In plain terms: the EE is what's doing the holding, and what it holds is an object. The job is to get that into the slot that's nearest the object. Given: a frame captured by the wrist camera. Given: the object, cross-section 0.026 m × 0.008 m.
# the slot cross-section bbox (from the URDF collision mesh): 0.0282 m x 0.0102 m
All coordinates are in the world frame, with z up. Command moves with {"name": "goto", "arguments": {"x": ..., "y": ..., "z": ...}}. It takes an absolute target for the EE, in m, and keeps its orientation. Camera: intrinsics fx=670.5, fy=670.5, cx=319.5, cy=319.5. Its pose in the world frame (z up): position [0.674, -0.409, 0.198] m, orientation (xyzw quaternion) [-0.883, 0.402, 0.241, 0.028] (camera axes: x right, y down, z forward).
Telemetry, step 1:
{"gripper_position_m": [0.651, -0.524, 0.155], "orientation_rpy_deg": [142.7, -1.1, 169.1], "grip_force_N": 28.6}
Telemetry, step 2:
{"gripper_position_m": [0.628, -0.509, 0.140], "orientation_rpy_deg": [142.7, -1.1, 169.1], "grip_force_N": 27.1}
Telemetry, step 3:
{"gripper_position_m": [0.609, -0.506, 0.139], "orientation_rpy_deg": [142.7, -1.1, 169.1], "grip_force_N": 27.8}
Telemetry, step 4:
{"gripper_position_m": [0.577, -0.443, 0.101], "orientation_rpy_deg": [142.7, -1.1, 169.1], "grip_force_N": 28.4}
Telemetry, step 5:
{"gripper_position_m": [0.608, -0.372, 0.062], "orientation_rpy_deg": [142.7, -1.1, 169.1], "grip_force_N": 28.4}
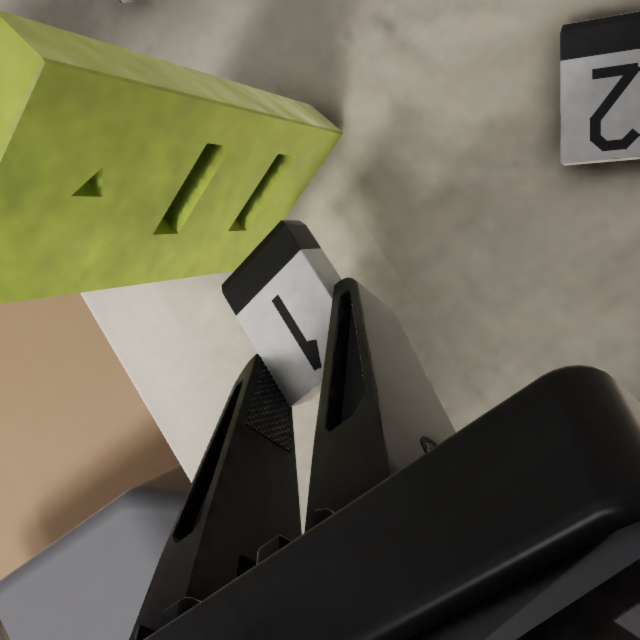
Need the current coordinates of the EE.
[0.608, -0.372, 0.062]
